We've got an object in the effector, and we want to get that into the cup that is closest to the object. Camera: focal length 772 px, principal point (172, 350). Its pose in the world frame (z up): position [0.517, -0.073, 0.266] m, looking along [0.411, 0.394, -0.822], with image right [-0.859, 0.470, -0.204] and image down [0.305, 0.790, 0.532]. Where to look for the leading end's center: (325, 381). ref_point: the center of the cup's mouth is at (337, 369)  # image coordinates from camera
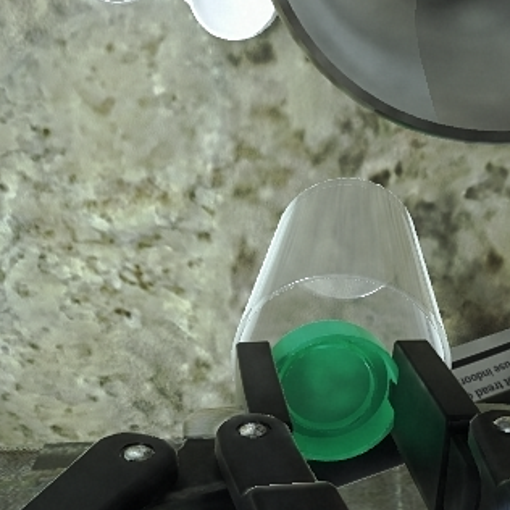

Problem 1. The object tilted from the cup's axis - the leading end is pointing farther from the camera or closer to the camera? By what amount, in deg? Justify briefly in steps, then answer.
Leading end at (325, 381)
10 mm back along its center line: (333, 401)
If it were straight, that would be at (323, 408)
The difference has a component of 6.4 px closer to the camera
At about 3.81 px/mm, that's 6.4 / 3.81 = 1.7 mm
Its tail end leans asin(1.7 / 10) = 10° that way, so its leading end points farther from the camera
So: Farther, 10 degrees

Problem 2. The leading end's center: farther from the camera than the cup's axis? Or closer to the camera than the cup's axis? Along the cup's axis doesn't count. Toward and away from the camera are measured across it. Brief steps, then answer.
Leading end at (325, 381), cup at (337, 369)
Gap along the axis ≈ 16.3 mm
Pushed straight in, it lands at (328, 343)
Its miss has a component of 25.9 px closer to the camera
Scale that way ≈ 3.46 px/mm
Offset = 25.9 / 3.46 = 7.5 mm
So: Closer

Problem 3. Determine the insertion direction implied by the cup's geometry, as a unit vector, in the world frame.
[0.00, 0.00, -1.00]

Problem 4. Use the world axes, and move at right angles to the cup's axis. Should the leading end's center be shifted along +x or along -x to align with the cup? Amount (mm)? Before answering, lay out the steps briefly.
Move right ≈ 2.6 mm, along [-0.90, 0.43, 0.00]
Move farther from the camera ≈ 7.5 mm, along [0.43, 0.90, 0.00]
x: 2.6 × -0.9 + 7.5 × 0.43 = 0.9 mm
So: +x, 0.9 mm

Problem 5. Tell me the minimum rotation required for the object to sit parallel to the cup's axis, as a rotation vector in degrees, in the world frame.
[-4, 15, 0]

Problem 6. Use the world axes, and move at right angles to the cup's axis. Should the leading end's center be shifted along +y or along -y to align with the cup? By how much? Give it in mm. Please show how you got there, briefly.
Move right ≈ 2.6 mm, along [-0.90, 0.43, 0.00]
Move farther from the camera ≈ 7.5 mm, along [0.43, 0.90, 0.00]
y: 2.6 × 0.43 + 7.5 × 0.9 = 7.9 mm
So: +y, 7.9 mm

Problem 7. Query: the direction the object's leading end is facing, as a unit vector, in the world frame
[0.25, 0.07, -0.97]

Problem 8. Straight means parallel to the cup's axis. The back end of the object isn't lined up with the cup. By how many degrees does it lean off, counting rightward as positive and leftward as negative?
+11°

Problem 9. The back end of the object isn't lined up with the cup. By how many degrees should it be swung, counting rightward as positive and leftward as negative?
-11°

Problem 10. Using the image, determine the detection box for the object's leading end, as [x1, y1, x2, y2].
[258, 318, 392, 440]

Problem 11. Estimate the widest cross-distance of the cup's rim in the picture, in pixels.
208 px

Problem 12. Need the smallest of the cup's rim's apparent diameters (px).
169 px

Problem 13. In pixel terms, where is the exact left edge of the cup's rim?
(235, 363)

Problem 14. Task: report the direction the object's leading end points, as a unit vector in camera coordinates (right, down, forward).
[0.01, -0.38, 0.92]

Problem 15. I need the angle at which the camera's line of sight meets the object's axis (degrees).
27 degrees

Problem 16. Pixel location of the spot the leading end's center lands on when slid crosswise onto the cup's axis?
(335, 409)
